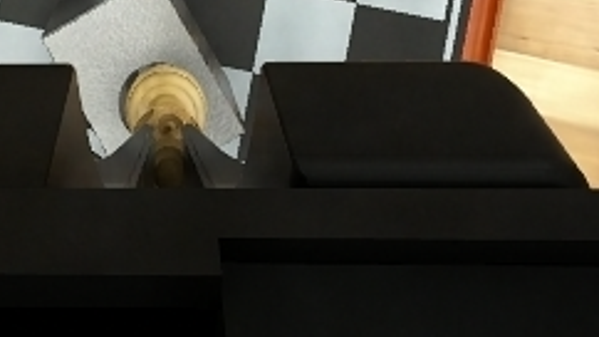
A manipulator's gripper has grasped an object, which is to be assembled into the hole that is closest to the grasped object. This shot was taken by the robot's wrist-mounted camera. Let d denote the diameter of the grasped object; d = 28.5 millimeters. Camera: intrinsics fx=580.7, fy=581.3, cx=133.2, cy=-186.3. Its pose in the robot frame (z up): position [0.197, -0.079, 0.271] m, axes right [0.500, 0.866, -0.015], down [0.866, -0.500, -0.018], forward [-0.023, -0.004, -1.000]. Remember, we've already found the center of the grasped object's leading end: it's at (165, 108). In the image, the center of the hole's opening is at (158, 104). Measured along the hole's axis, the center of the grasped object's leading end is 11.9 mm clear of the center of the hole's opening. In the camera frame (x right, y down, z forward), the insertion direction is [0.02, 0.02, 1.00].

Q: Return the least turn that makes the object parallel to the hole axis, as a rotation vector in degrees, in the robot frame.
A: [5, 12, 0]

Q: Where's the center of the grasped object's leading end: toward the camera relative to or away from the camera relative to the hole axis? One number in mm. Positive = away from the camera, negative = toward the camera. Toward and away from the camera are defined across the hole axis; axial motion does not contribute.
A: -4.0

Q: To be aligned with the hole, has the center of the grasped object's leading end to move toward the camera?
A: No

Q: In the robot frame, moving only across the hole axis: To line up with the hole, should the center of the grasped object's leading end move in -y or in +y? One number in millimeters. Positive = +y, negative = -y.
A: -3.9

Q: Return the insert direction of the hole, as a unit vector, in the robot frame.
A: [0.00, 0.00, -1.00]

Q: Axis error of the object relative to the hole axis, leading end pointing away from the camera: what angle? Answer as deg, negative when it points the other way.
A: 13

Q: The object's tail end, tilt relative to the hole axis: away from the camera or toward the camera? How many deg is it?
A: Toward, 13 degrees
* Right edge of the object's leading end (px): (206, 106)
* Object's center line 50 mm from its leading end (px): (167, 154)
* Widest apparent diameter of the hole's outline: 84 px
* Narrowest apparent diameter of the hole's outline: 81 px
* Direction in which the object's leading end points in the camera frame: [0.04, 0.25, 0.97]
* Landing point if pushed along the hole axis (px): (164, 92)
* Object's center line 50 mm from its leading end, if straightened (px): (173, 201)
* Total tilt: 13 degrees
